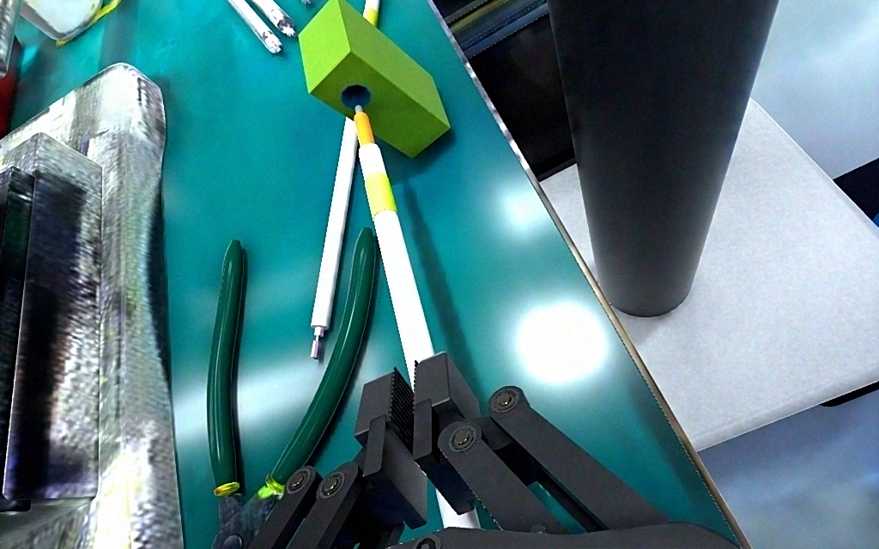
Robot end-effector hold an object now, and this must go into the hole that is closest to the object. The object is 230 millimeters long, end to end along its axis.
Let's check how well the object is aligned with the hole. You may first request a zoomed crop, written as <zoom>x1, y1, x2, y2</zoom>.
<zoom>320, 60, 420, 160</zoom>
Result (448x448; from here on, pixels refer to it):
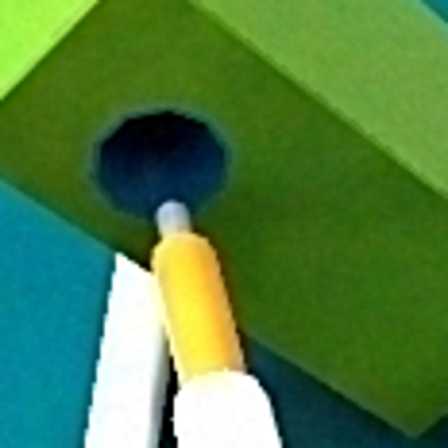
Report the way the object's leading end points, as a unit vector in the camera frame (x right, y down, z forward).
[-0.24, -0.81, 0.54]
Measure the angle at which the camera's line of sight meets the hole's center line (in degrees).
41
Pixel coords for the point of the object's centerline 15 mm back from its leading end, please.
(199, 324)
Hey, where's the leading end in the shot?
(171, 212)
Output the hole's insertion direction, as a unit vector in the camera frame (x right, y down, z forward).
[-0.25, -0.85, 0.46]
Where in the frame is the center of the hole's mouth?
(161, 165)
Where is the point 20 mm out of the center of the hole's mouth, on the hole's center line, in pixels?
(202, 335)
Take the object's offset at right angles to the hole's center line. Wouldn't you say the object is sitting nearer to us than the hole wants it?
No
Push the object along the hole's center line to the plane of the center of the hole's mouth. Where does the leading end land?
(168, 200)
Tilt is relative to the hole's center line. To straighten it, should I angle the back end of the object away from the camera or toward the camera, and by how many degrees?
Away from the camera, 6 degrees
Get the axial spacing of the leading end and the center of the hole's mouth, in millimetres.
1.5
